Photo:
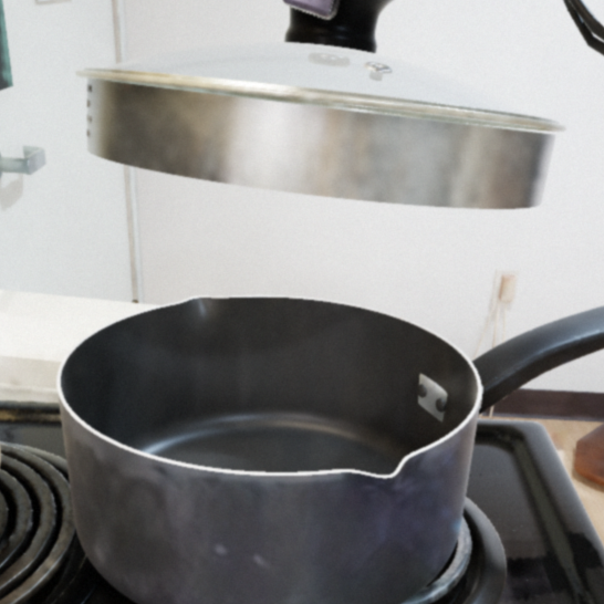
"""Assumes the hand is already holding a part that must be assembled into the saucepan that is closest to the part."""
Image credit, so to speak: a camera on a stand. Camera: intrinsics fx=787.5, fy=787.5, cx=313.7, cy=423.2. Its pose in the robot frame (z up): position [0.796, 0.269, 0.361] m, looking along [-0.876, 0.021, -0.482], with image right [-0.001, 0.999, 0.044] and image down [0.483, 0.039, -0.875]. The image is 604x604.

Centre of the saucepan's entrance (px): (271, 366)
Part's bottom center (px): (316, 173)
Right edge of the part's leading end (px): (532, 198)
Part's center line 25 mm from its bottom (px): (323, 113)
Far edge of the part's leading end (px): (311, 158)
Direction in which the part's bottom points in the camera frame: [-0.11, 0.92, 0.38]
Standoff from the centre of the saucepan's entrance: 94.0 mm
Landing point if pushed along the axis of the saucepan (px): (308, 365)

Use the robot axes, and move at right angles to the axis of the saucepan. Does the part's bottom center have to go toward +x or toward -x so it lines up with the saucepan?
+x

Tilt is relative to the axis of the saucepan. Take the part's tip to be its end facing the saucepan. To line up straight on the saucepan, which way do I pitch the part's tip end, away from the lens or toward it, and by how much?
Away from the lens, 7°

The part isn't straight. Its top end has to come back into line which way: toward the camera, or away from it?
toward

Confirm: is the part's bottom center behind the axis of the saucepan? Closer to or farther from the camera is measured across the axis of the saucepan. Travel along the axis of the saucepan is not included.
Yes

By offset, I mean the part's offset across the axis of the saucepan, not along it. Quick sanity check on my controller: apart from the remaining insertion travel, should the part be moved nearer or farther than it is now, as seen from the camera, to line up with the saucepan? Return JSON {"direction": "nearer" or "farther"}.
{"direction": "nearer"}

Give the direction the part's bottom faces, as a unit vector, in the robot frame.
[0.11, -0.07, -0.99]

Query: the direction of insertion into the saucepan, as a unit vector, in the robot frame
[0.00, 0.00, -1.00]

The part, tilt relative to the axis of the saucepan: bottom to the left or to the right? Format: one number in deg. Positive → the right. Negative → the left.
-4

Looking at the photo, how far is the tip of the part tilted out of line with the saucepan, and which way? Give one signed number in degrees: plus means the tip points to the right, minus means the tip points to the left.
-4°
